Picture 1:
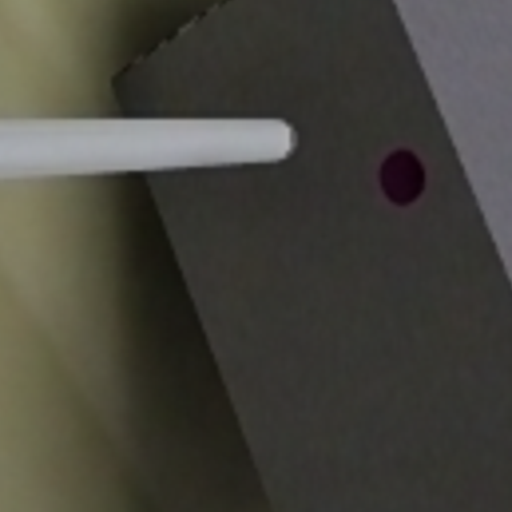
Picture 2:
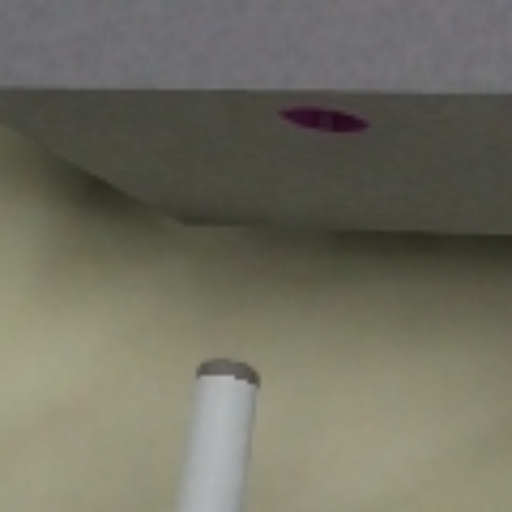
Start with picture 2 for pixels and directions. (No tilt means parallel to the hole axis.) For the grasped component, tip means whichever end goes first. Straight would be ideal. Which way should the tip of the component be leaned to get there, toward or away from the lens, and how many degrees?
Toward the lens, 11°

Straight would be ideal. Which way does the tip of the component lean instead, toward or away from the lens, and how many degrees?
Away from the lens, 11°

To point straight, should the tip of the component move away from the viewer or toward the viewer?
toward

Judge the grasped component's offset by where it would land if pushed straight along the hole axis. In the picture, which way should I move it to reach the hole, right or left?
right

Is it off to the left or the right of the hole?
left

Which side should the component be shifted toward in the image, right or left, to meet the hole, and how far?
Right, 4 mm
